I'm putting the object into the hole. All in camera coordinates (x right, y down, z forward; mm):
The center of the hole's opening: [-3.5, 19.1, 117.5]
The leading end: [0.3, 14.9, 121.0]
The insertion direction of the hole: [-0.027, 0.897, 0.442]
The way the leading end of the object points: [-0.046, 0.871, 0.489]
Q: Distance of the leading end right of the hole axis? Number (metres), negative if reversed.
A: 0.0037

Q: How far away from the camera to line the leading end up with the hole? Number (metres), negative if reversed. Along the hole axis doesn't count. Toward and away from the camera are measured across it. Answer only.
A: -0.0050

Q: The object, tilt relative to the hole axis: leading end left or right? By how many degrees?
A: left, 1°

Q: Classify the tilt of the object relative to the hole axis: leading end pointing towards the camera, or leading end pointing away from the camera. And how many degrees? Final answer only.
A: away, 3°
